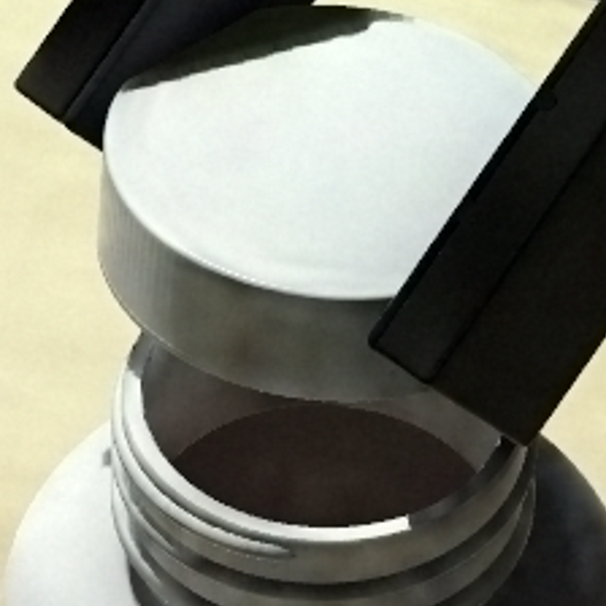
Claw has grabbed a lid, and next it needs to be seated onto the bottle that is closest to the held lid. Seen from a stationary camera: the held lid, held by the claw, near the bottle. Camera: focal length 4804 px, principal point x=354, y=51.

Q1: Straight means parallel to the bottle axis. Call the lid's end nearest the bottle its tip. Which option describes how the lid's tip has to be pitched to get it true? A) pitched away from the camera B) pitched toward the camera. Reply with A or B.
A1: A
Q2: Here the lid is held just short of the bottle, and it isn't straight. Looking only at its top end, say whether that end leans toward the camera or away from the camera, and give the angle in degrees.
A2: Away from the camera, 4°
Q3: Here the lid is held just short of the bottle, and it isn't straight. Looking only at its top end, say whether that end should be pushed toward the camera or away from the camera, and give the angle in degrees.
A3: Toward the camera, 4°
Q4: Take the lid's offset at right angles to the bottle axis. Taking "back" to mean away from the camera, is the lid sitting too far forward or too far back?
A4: too far back
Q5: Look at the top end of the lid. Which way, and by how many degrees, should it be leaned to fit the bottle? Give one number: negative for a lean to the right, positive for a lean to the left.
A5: +3°
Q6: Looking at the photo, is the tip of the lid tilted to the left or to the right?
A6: To the left.
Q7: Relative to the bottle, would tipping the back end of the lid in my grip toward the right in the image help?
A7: No
